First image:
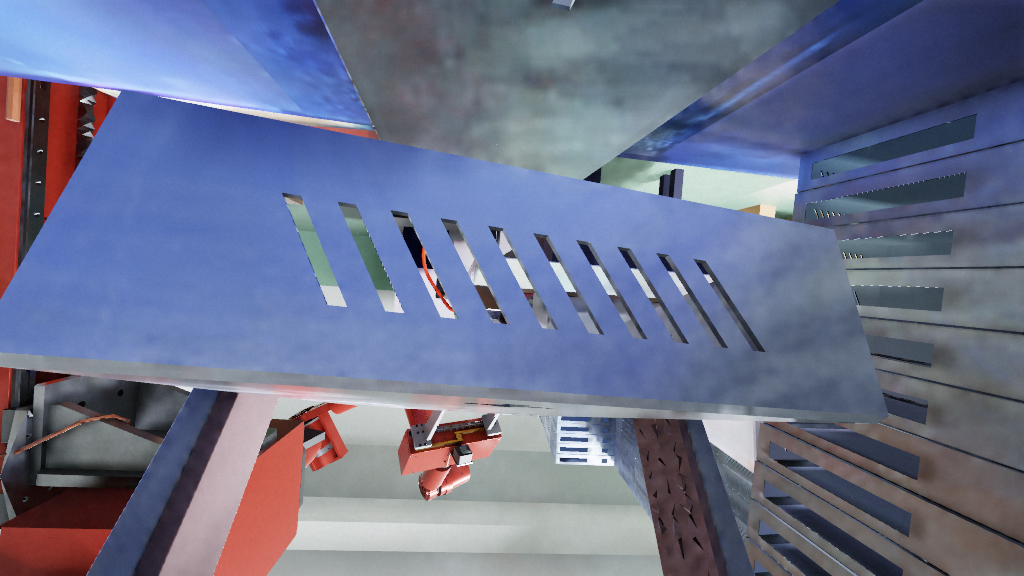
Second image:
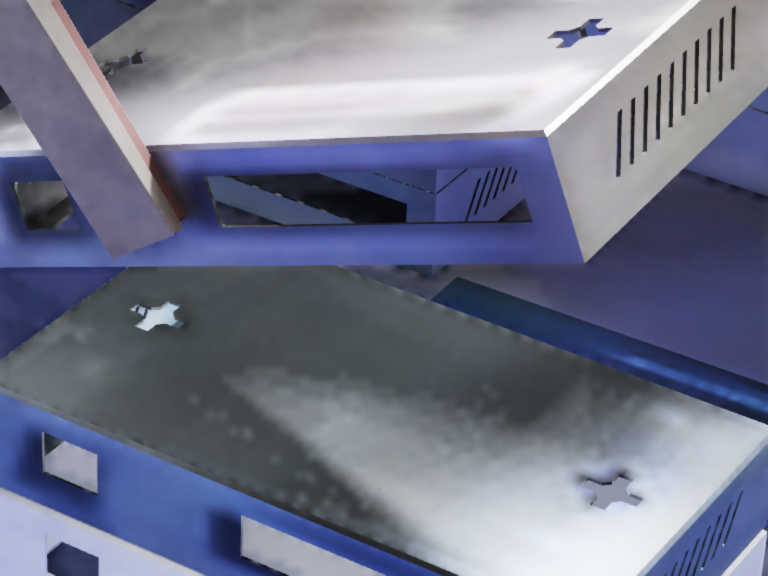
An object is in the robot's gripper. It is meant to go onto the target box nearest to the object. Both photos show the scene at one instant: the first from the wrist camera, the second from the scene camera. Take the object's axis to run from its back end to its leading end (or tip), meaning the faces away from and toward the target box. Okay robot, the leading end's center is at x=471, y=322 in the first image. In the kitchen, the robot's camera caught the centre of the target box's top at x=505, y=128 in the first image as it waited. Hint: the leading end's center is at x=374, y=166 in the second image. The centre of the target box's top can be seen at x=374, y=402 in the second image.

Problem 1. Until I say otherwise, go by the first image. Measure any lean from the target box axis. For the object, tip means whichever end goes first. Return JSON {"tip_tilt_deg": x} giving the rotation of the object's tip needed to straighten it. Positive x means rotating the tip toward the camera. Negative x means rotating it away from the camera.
{"tip_tilt_deg": 21}
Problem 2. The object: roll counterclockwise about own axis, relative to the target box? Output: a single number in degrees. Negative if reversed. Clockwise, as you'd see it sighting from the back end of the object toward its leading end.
-1
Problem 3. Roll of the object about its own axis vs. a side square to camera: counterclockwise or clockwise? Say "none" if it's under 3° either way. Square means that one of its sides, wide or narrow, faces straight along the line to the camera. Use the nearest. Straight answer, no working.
Clockwise
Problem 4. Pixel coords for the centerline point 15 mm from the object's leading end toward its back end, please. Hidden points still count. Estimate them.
x=467, y=367
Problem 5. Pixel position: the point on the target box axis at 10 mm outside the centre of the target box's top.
x=503, y=158
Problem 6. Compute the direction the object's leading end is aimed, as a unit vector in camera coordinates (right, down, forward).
[0.05, -0.94, 0.34]
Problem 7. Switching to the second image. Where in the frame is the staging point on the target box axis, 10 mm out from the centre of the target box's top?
x=376, y=366
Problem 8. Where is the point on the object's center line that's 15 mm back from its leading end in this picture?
x=354, y=104
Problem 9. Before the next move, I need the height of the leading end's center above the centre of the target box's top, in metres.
0.066
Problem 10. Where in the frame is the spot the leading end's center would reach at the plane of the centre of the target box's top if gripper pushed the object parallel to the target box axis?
x=363, y=416
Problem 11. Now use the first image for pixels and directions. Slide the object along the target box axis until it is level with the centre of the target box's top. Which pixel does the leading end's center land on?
x=486, y=126
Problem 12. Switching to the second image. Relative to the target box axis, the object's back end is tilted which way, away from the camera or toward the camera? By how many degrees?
9° away
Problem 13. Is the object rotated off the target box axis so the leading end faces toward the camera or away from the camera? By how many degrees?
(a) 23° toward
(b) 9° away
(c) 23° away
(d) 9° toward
d
